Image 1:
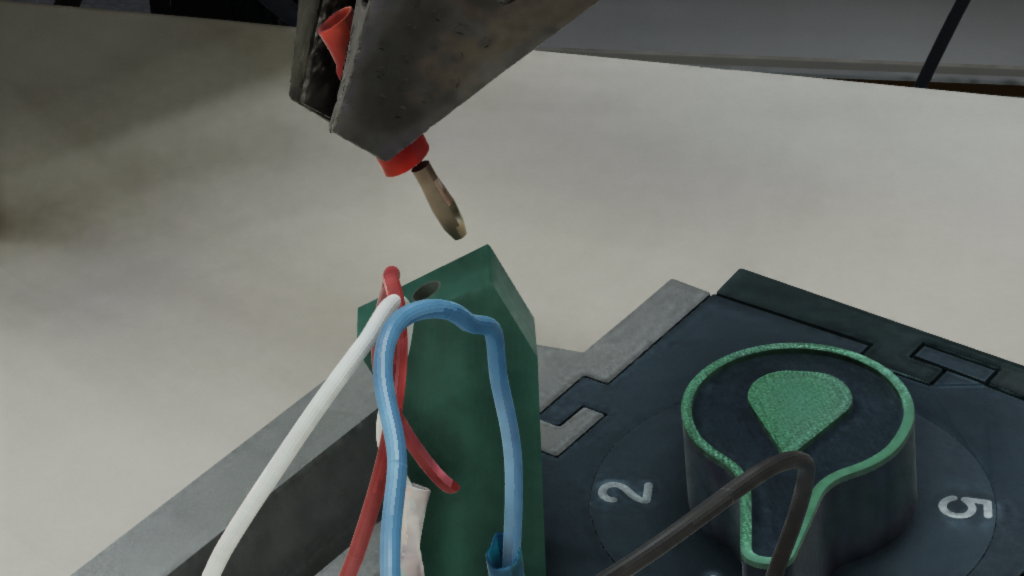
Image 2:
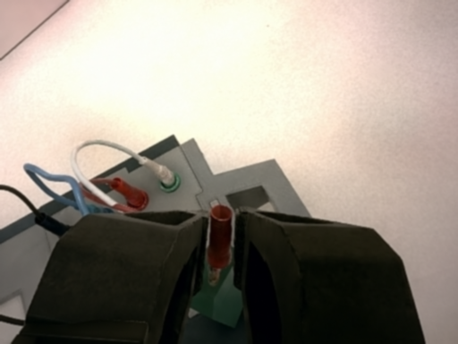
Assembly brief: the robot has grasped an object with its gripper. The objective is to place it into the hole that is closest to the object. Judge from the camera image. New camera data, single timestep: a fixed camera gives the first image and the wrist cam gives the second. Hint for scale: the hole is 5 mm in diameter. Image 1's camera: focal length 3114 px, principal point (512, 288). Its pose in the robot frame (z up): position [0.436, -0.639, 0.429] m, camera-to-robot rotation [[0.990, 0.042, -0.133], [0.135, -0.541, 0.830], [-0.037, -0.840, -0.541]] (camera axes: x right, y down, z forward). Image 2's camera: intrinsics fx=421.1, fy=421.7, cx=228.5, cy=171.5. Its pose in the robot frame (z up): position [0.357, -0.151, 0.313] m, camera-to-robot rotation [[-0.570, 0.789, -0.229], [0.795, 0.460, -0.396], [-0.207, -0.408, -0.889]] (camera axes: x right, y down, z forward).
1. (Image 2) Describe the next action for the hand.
Tilt the object's back end 3 degrees away from the viewer, pivoting on its leading end. Shift the object 9.9 mm away from the viewer. Then push it straight in.
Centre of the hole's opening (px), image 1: (426, 291)
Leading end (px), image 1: (460, 236)
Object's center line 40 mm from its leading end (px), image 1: (352, 37)
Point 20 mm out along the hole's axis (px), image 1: (367, 198)
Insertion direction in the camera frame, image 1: [0.47, 0.77, 0.43]
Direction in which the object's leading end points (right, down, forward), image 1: [0.43, 0.80, 0.41]
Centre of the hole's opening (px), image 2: (214, 268)
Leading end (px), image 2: (212, 284)
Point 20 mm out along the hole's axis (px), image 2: (216, 238)
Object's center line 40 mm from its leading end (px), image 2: (218, 222)
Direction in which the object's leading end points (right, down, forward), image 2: [-0.07, 0.68, 0.73]
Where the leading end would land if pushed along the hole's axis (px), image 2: (212, 290)
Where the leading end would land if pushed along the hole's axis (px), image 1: (473, 257)

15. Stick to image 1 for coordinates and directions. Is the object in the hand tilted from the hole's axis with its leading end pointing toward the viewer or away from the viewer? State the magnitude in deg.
Toward, 1 degree
